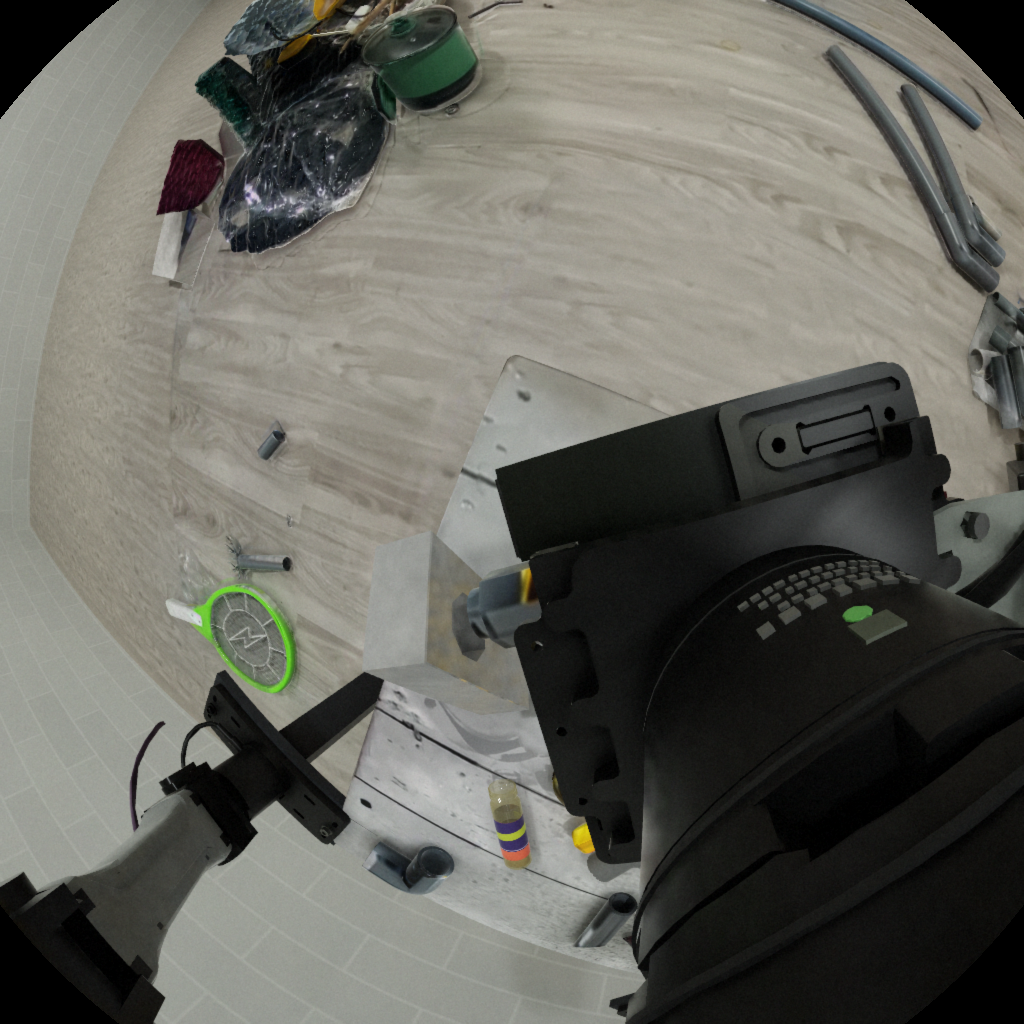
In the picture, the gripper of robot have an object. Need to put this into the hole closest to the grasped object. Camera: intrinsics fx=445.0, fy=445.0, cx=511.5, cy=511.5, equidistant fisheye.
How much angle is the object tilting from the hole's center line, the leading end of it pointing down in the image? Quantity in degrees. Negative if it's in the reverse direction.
1
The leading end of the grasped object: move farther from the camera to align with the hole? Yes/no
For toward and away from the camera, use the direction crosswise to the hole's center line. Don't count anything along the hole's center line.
yes
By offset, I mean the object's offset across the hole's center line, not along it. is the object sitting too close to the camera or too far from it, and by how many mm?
too close to the camera, 20.2 mm
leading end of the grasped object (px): [479, 613]
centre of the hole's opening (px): [469, 627]
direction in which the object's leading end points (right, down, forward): [-0.91, 0.28, 0.29]
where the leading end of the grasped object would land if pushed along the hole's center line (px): [446, 620]
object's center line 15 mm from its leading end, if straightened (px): [513, 606]
